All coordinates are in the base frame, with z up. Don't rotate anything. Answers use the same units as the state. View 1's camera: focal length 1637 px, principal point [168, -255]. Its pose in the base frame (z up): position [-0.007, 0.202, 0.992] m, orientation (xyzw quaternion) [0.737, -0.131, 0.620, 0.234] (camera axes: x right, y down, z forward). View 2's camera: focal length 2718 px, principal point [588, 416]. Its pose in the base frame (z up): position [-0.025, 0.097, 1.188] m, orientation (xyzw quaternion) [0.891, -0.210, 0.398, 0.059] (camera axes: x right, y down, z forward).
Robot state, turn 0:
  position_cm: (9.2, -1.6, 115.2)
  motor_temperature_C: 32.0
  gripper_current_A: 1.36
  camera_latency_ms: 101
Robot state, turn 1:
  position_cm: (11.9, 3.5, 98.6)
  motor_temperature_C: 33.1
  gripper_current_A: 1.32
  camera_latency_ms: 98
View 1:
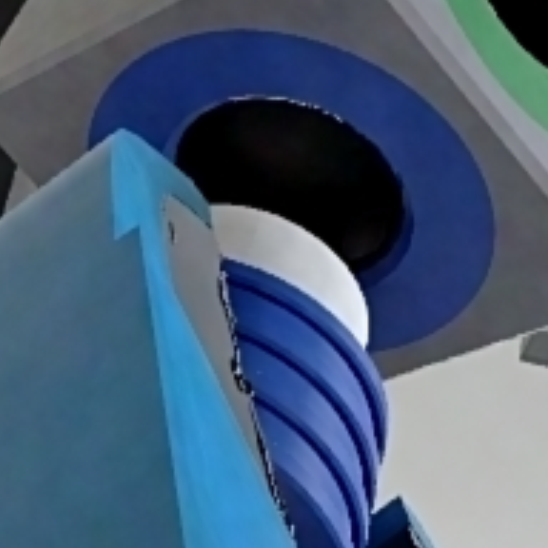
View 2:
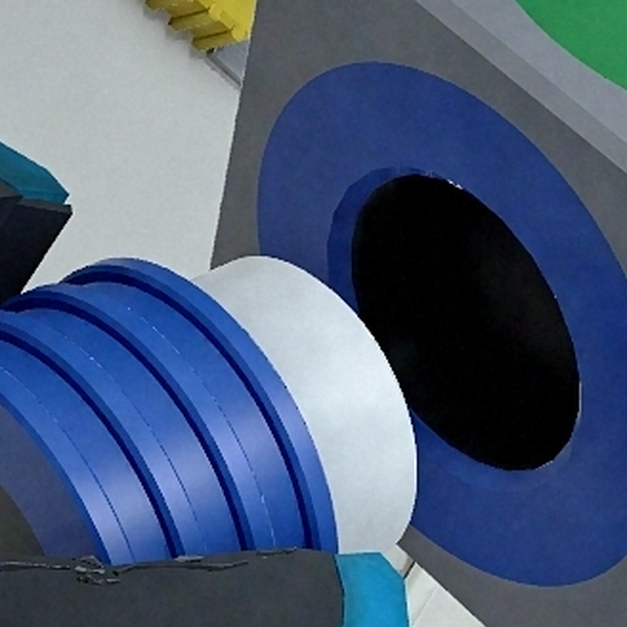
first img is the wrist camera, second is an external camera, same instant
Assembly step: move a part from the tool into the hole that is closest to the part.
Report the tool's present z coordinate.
98.6 cm
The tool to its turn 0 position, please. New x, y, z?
(9.2, -1.6, 115.2)
